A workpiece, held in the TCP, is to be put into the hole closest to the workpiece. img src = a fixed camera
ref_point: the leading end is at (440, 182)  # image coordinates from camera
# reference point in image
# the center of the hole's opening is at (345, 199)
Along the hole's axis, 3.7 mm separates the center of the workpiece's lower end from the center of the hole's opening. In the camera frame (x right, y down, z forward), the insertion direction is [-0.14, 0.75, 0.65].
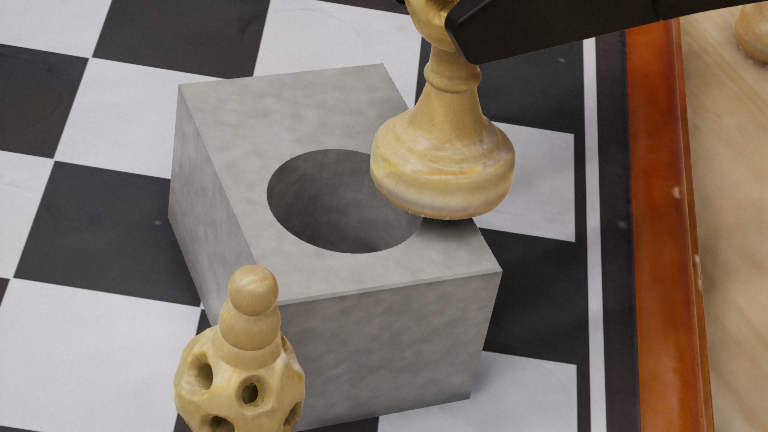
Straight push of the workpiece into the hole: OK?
Not yet. Swing the workpiece's top 4 degrees right and 7 degrees toward the camera, pivoting on its leading end. Move the workpiece 17.4 mm left and 6.0 mm toward the camera. Then push it straight in.
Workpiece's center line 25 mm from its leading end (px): (453, 70)
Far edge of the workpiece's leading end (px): (446, 146)
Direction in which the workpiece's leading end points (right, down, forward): [-0.08, 0.83, 0.56]
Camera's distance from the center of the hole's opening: 33.1 cm
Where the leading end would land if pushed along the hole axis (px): (437, 197)
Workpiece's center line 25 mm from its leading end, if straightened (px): (462, 80)
